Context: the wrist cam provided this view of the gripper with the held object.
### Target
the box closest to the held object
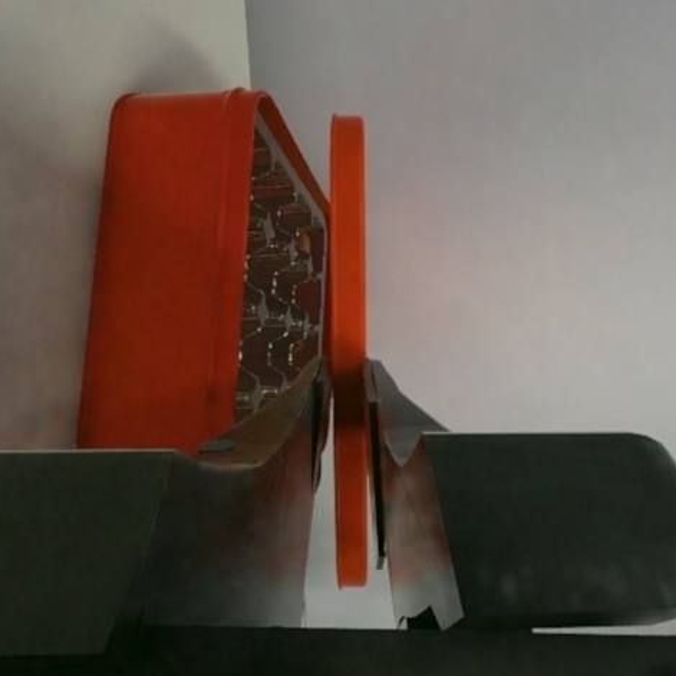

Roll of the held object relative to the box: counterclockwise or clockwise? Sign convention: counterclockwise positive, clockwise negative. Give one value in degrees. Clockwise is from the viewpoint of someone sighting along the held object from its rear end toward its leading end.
+10
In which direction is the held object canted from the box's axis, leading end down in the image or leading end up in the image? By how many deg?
Down, 2°
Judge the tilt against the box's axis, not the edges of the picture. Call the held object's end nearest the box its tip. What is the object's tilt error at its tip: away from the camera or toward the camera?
The tip is off by 7° toward the camera.
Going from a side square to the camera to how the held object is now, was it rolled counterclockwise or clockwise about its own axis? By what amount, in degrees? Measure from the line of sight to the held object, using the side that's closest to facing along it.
Counterclockwise, 7°
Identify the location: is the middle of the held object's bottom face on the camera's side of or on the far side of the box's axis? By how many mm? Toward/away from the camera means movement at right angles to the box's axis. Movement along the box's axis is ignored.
Hard to tell from this view: somewhere between 5 mm to the camera's side and 9 mm to the far side. I'd look again from closer, or from another side.
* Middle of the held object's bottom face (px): (343, 335)
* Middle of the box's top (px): (305, 321)
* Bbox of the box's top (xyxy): [220, 63, 339, 565]
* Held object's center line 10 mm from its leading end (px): (361, 335)
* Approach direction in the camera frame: [-0.99, -0.03, 0.14]
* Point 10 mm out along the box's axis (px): (321, 322)
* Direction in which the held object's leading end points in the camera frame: [-1.00, 0.01, 0.01]
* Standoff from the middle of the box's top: 24 mm
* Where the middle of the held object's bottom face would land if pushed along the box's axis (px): (303, 334)
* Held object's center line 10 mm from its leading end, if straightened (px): (361, 336)
